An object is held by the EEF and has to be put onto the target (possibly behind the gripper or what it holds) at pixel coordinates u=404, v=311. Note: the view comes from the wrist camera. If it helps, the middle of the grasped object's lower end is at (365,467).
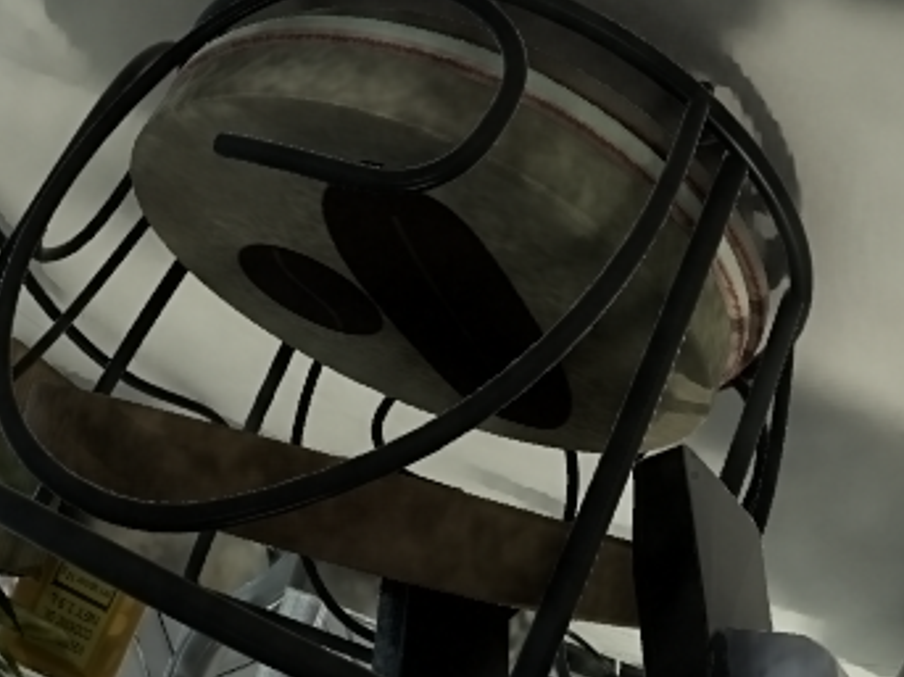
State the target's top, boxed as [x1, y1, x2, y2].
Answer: [128, 97, 712, 456]
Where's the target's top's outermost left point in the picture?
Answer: (129,190)
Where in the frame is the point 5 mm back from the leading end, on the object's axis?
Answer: (356,500)
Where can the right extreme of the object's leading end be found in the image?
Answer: (669,554)
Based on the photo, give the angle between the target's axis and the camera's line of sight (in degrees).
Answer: 69°
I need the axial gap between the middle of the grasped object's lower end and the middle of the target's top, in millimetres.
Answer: 25.6 mm
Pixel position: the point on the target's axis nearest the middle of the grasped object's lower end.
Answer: (334,456)
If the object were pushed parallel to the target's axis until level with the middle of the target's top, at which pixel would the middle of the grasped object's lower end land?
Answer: (434,320)
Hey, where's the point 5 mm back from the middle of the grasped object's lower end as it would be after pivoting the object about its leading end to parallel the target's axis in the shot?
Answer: (351,498)
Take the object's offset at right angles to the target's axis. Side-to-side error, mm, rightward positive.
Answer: 4.9 mm
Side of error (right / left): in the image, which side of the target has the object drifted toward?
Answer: Right
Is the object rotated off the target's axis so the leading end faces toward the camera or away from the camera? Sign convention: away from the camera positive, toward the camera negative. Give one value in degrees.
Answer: -10
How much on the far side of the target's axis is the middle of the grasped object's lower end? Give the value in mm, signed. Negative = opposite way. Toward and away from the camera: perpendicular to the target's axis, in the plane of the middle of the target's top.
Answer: -2.2
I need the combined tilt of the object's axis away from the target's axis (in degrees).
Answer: 13°
